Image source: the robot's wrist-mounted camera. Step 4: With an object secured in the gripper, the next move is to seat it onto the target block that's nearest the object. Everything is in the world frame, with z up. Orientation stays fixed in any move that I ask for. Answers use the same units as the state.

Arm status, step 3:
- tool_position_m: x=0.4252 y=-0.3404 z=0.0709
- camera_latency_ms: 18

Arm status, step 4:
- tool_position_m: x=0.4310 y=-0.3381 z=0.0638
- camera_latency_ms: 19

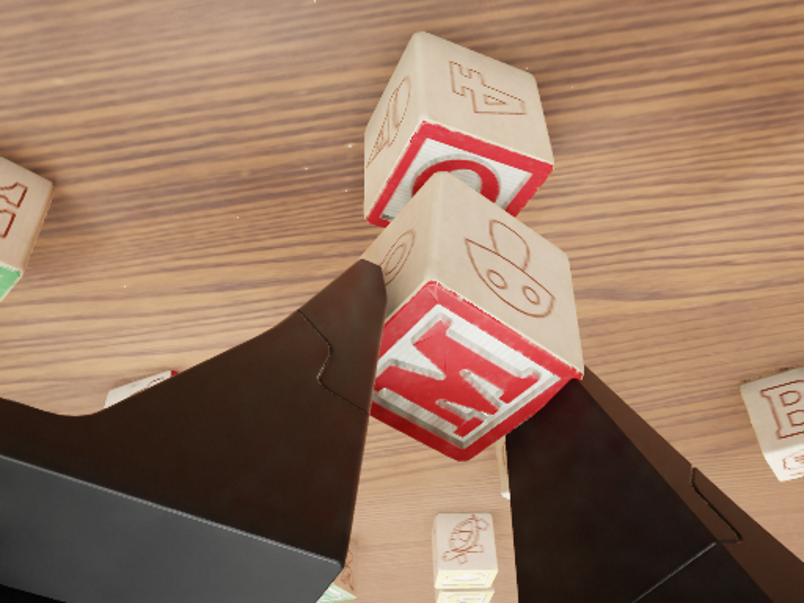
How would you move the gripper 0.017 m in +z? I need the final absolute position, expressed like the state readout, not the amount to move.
x=0.4310 y=-0.3381 z=0.0808

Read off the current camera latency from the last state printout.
19 ms

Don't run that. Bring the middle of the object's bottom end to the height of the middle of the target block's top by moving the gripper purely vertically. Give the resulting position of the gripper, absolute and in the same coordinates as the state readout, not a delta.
x=0.4310 y=-0.3381 z=0.0438
